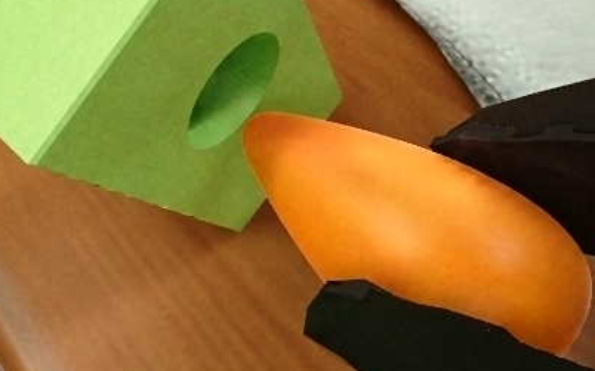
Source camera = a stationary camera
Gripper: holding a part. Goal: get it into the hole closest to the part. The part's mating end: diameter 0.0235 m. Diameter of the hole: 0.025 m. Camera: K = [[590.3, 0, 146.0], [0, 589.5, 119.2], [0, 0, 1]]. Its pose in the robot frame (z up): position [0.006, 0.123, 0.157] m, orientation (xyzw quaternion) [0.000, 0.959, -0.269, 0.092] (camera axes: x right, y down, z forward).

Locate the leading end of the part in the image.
(246, 123)

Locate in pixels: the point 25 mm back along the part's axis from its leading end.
(358, 205)

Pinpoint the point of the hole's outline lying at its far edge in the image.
(255, 107)

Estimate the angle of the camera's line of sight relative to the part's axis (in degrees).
70

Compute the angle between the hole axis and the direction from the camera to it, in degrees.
67

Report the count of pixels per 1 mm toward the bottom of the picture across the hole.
5.5

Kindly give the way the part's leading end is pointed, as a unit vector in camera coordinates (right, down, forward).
[-0.69, -0.56, 0.47]

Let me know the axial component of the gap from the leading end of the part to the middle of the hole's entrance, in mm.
2.7

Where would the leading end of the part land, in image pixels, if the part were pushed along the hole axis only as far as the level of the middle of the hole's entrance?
(236, 115)

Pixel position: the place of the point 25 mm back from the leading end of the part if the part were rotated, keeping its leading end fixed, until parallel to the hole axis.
(359, 203)

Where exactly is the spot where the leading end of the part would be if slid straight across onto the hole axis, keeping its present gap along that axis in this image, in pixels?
(246, 100)

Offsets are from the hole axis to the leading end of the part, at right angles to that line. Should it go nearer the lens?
Yes

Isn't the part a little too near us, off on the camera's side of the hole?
No

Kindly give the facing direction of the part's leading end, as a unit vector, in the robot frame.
[0.73, -0.68, 0.02]

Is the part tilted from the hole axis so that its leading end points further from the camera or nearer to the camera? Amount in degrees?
1° nearer

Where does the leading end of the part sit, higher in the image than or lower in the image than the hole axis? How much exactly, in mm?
3.4 mm lower

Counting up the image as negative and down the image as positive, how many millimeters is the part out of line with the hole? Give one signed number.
+3.4 mm

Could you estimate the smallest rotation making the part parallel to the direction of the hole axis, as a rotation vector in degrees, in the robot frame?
[1, 1, 1]
